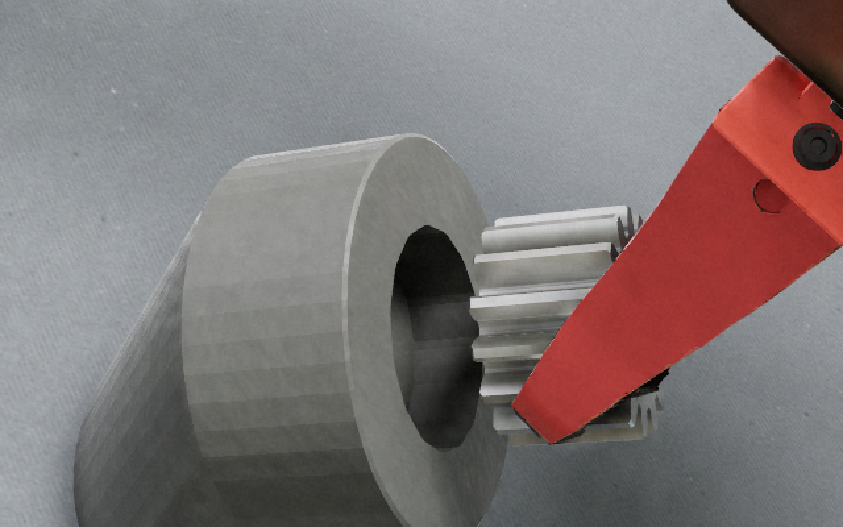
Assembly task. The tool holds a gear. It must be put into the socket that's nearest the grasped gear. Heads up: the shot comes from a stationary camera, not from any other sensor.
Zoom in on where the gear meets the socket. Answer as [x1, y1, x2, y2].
[330, 140, 710, 520]
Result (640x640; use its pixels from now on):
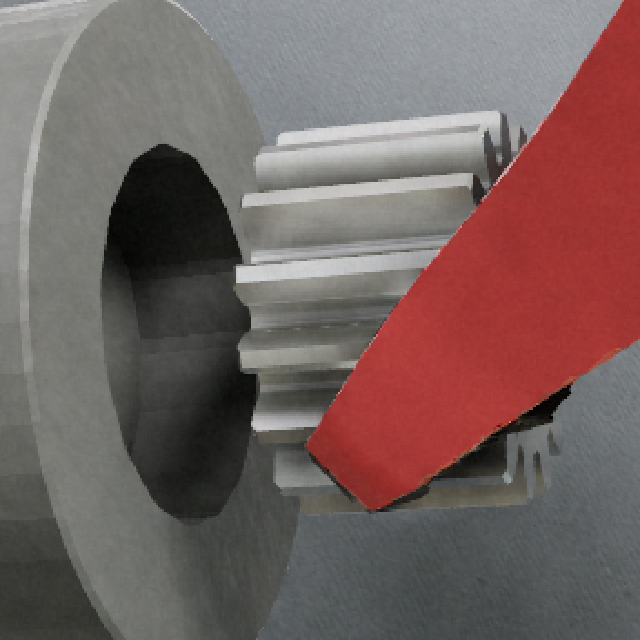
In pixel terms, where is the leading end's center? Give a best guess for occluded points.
(298, 323)
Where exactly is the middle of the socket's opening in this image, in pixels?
(183, 333)
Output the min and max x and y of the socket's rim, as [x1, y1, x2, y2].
[101, 143, 255, 525]
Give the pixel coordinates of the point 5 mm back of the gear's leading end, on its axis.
(341, 319)
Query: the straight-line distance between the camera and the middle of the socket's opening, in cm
30.3 cm
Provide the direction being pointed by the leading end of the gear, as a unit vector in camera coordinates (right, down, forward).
[-0.93, 0.09, 0.37]
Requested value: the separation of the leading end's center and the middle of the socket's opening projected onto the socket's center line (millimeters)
14.1 mm
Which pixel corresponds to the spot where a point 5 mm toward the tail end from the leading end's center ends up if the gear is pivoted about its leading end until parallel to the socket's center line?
(341, 319)
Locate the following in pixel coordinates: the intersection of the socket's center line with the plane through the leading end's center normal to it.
(300, 323)
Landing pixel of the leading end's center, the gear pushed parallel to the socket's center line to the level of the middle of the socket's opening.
(181, 333)
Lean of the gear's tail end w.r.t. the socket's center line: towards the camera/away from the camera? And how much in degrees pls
Away, 2°
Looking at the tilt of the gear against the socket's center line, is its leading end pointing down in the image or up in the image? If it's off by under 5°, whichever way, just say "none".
none
